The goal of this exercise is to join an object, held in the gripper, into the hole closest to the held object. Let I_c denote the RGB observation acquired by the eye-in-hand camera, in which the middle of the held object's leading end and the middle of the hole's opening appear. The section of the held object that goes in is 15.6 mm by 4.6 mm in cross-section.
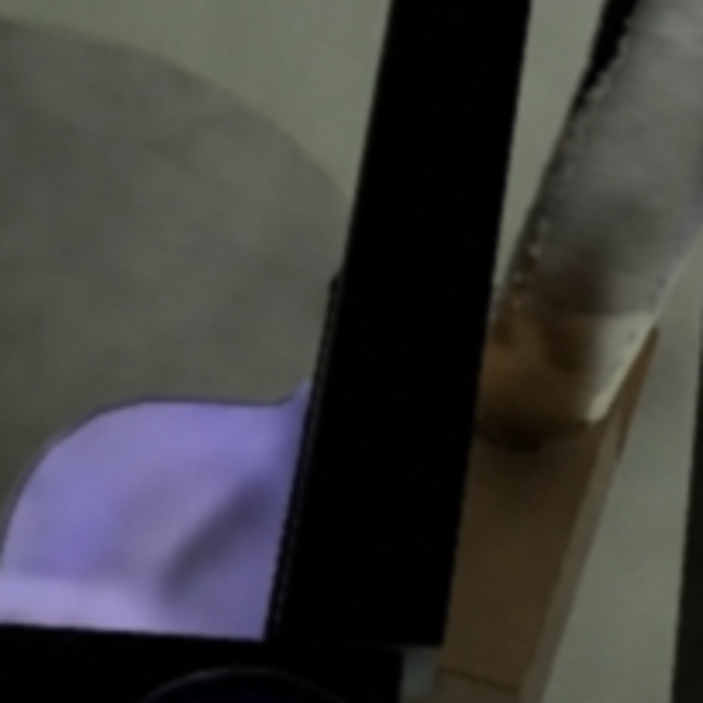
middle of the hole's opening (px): (480, 416)
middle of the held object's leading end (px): (520, 426)
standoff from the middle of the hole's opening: 1 mm
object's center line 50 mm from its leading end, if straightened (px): (501, 234)
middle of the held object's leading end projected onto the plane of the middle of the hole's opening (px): (520, 430)
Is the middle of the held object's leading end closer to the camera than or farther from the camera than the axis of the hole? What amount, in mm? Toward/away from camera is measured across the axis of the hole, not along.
closer, 3 mm
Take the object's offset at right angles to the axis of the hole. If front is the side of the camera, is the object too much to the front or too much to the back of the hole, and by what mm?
Too much to the front, 3 mm.
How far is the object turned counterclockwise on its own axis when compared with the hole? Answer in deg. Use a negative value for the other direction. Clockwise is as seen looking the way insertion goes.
8
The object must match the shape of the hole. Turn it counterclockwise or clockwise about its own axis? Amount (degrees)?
clockwise, 8°
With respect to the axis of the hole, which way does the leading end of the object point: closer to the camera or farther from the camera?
farther
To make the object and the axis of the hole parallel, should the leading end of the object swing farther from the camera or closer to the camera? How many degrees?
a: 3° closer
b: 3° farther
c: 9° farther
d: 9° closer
d
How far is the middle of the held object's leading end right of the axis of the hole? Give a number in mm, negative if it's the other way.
5
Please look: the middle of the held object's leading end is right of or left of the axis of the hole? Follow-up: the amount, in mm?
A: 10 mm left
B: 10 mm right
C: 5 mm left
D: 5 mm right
D
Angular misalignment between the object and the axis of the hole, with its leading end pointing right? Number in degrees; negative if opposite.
-6
